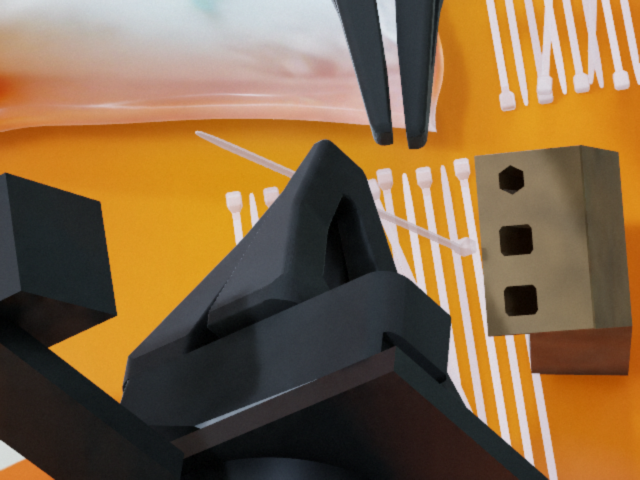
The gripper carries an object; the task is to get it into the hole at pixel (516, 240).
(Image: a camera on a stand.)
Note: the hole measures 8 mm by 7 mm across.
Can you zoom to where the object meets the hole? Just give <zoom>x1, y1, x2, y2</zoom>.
<zoom>390, 110, 610, 330</zoom>
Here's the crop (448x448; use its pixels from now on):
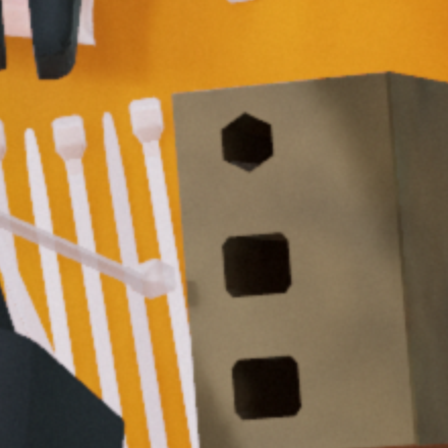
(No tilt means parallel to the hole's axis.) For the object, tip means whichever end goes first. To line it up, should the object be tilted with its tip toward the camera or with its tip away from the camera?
Tilt it 20° with its tip away from the camera.
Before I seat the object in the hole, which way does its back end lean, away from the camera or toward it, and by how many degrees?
Away from the camera, by 20 degrees.
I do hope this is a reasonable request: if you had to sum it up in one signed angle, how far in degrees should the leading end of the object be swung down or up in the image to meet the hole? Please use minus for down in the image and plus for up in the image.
+14°
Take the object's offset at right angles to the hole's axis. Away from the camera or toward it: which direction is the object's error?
Away from the camera.
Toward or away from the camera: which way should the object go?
Toward the camera
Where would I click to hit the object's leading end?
[164, 283]
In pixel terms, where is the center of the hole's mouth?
[256, 265]
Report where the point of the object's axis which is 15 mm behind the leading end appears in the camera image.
[87, 249]
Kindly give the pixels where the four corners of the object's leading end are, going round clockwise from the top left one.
[148, 276], [177, 265], [179, 290], [150, 301]
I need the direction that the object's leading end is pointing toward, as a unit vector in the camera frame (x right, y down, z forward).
[0.62, 0.26, 0.74]
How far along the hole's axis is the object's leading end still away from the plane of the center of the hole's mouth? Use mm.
5 mm
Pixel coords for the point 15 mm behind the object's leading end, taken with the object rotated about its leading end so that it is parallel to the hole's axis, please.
[123, 282]
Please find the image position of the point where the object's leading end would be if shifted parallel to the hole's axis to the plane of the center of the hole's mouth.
[176, 283]
